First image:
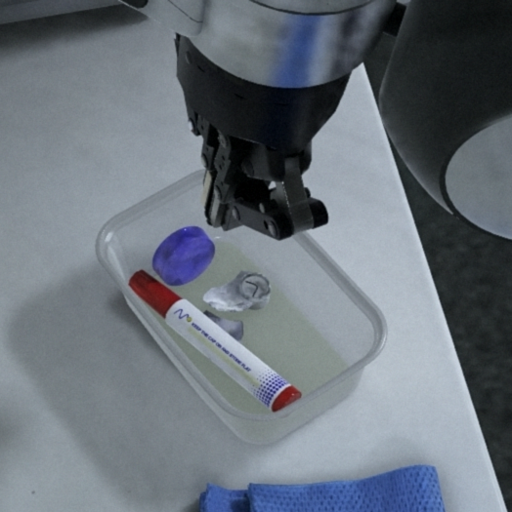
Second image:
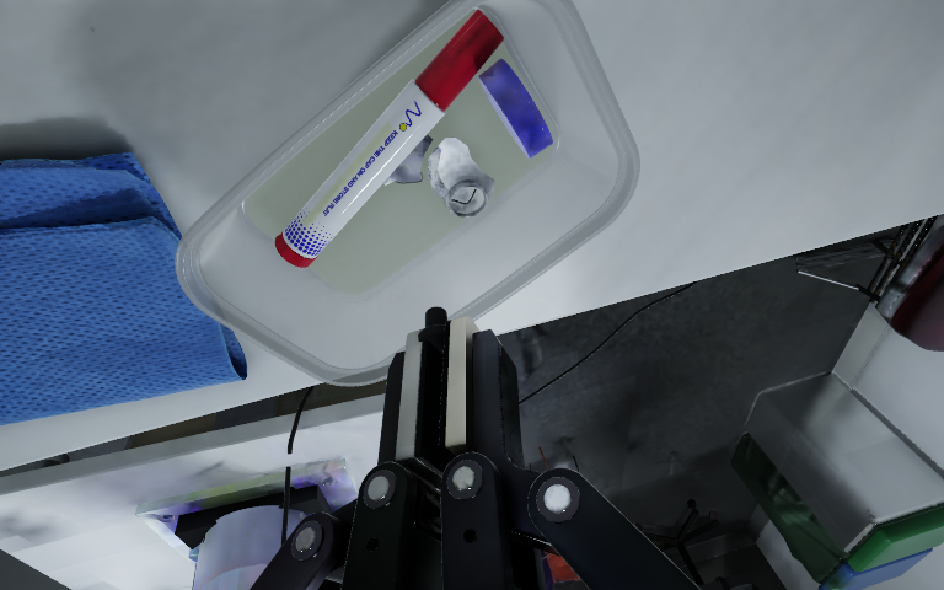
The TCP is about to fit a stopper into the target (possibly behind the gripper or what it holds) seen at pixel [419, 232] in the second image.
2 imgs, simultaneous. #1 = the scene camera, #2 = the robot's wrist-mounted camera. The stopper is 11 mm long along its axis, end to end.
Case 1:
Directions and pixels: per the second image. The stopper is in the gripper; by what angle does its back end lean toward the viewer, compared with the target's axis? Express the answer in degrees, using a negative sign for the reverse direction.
-11
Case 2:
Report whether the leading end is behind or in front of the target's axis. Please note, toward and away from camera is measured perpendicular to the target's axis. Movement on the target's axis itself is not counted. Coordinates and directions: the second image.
in front
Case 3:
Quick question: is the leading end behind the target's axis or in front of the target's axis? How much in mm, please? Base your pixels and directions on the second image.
11.8 mm in front
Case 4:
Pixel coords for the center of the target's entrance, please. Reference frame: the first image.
(237, 284)
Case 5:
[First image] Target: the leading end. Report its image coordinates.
(211, 221)
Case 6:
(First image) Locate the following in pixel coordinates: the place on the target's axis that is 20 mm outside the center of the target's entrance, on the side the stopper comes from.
(235, 263)
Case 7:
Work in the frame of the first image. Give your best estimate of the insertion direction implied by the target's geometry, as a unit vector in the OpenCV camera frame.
[0.04, 0.54, 0.84]
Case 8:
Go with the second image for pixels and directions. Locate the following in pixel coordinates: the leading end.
(435, 311)
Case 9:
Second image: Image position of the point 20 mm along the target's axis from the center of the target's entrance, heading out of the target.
(427, 261)
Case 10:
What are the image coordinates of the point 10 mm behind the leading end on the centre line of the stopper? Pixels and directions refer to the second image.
(437, 342)
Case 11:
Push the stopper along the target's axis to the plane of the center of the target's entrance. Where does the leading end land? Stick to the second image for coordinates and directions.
(409, 207)
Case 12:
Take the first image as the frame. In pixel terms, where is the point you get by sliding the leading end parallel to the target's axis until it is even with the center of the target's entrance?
(217, 289)
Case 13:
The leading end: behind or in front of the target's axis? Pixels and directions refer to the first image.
in front
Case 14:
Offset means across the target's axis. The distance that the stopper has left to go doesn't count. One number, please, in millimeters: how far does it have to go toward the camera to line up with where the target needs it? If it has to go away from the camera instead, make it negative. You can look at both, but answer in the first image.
-2.6 mm
